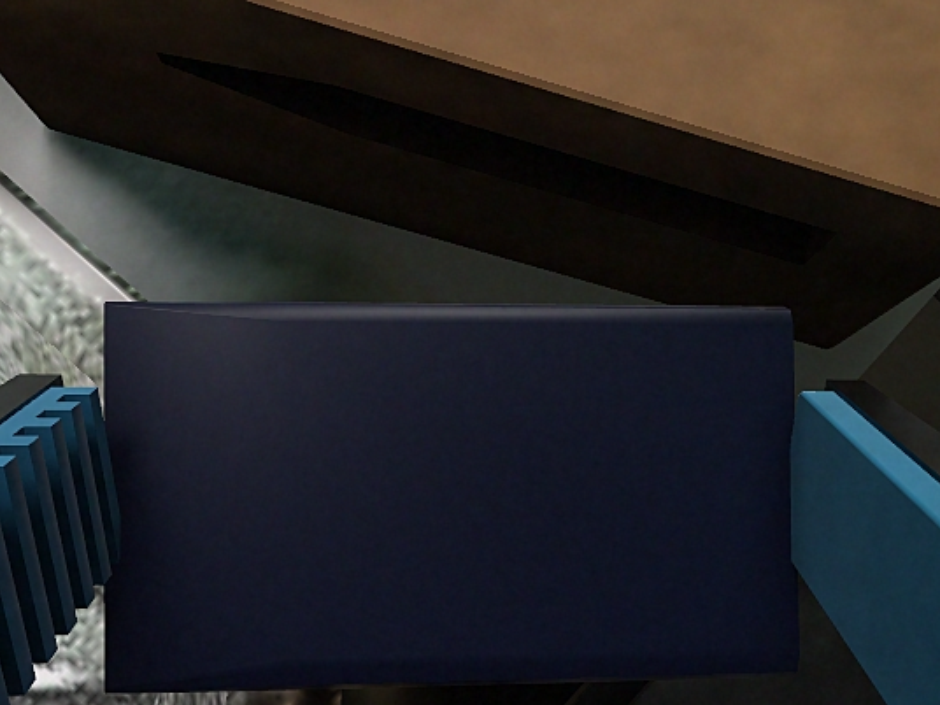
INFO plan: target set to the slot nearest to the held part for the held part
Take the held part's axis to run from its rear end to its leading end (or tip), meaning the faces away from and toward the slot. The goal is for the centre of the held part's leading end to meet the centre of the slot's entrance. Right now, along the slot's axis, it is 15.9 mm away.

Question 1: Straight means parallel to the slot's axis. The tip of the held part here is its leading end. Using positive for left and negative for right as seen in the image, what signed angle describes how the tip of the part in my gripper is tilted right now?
16°

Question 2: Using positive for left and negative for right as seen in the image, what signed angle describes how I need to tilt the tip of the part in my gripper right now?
-16°

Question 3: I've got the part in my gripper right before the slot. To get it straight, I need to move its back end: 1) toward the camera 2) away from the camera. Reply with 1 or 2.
1

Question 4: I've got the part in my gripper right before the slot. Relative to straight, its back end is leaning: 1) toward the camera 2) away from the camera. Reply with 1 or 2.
2

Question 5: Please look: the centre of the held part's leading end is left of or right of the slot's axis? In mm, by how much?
Left, 0.1 mm

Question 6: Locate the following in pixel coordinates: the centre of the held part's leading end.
(455, 305)

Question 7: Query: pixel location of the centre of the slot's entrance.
(497, 156)

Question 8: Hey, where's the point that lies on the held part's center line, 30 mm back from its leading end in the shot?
(458, 620)

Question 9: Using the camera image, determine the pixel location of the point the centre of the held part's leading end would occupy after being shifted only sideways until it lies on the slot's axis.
(455, 308)

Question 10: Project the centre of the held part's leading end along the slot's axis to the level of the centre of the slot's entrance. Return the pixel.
(497, 151)
